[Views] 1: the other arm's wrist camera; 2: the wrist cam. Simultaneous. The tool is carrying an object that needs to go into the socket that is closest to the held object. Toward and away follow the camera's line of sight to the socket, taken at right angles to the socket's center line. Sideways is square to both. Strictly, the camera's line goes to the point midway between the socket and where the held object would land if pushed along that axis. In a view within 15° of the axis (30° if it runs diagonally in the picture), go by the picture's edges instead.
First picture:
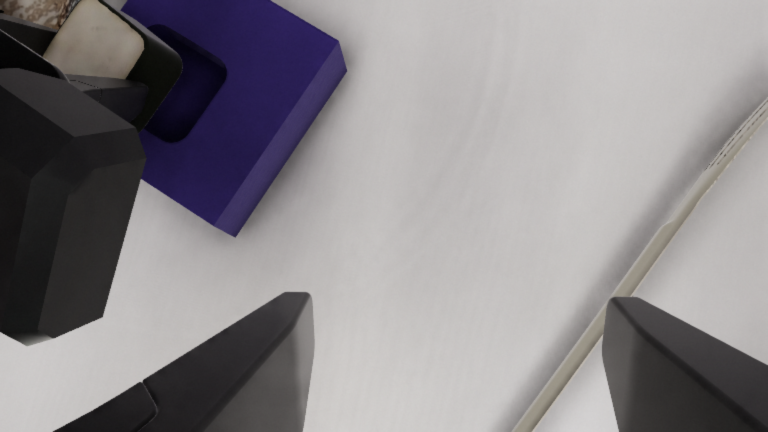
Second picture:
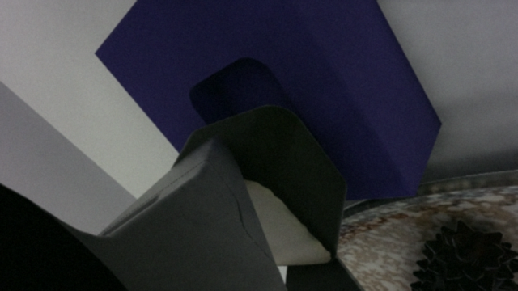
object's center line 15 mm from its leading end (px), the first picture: (105, 65)
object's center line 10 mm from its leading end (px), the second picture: (258, 188)
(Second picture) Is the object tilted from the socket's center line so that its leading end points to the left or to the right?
left
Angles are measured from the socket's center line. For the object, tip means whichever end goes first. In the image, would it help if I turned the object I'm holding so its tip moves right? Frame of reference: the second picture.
Yes
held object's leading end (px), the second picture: (267, 162)
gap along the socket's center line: 9.1 mm
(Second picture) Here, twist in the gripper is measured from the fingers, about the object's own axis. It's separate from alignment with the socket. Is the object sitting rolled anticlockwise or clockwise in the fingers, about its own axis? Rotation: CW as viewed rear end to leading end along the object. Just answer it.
clockwise
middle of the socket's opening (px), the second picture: (253, 127)
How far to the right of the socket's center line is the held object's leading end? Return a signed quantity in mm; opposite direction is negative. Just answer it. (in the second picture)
10.5
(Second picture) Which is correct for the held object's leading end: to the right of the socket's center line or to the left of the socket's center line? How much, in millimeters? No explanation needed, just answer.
10.5 mm right
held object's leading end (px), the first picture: (130, 77)
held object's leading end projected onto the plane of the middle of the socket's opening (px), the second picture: (281, 143)
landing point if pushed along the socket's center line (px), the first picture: (139, 85)
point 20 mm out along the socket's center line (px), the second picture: (217, 167)
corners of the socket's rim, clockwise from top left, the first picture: (152, 17), (234, 67), (177, 150), (94, 97)
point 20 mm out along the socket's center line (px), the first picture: (146, 64)
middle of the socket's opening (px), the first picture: (164, 82)
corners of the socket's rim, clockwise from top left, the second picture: (181, 92), (256, 48), (337, 167), (251, 181)
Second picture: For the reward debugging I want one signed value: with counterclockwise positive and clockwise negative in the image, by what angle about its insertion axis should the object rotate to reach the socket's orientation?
6°
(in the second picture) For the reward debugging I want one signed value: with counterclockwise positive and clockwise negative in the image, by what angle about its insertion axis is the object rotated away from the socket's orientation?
-6°
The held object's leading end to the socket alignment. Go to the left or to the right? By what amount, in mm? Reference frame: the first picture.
10.8 mm right
